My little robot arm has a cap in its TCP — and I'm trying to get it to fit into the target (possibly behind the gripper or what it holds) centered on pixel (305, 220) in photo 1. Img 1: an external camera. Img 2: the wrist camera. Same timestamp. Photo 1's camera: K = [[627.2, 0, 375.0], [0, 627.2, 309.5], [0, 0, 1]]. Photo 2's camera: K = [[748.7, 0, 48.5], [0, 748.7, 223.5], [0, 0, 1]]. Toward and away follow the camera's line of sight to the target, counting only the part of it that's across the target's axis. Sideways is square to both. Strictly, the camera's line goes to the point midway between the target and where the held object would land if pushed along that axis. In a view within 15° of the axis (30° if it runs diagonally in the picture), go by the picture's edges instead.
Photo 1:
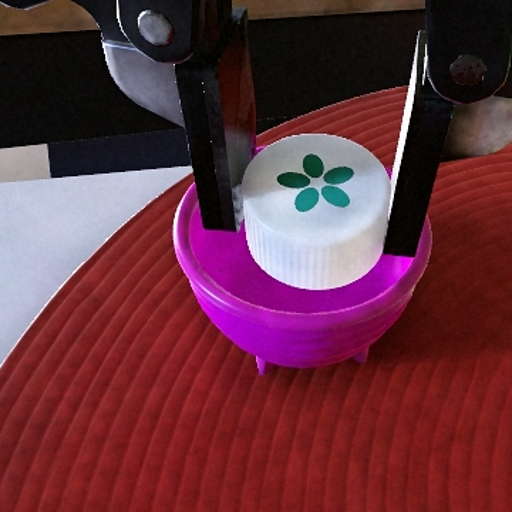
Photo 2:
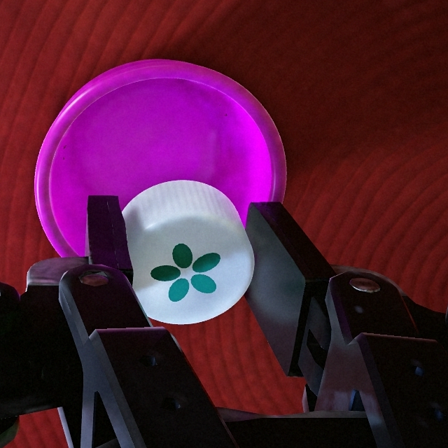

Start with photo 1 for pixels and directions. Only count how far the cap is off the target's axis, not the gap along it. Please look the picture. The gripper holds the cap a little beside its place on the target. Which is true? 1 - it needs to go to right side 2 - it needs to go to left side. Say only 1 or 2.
2
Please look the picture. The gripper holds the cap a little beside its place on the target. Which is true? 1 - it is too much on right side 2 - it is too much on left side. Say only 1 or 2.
1
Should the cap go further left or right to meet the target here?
left
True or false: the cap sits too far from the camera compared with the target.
False
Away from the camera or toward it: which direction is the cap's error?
Toward the camera.
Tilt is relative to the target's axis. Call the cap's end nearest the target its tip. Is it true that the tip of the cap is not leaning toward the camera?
Yes
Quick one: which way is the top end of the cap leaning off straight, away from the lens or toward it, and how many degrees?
Toward the lens, 6°
